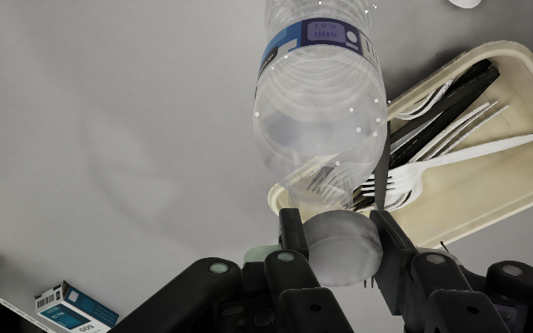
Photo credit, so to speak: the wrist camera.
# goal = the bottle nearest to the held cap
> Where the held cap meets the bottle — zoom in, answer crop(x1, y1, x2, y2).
crop(250, 150, 430, 330)
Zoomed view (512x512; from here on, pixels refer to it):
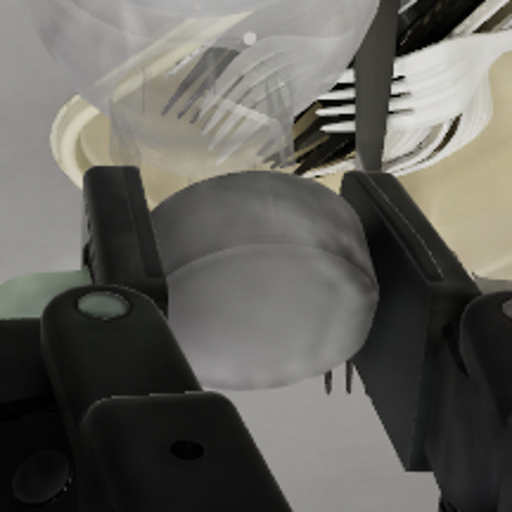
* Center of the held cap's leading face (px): (245, 246)
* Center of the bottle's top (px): (201, 161)
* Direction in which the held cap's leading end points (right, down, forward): [-0.02, -0.66, 0.75]

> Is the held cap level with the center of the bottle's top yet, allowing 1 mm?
No
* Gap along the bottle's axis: 9.5 mm
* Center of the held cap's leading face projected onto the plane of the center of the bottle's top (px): (242, 190)

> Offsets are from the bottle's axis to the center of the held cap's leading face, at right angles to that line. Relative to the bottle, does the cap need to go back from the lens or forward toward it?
Forward toward the lens, 5.7 mm.

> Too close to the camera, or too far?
Too far.

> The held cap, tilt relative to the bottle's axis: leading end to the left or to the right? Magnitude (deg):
5 degrees left

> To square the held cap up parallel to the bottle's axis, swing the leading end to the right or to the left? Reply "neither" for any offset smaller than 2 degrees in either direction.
Right
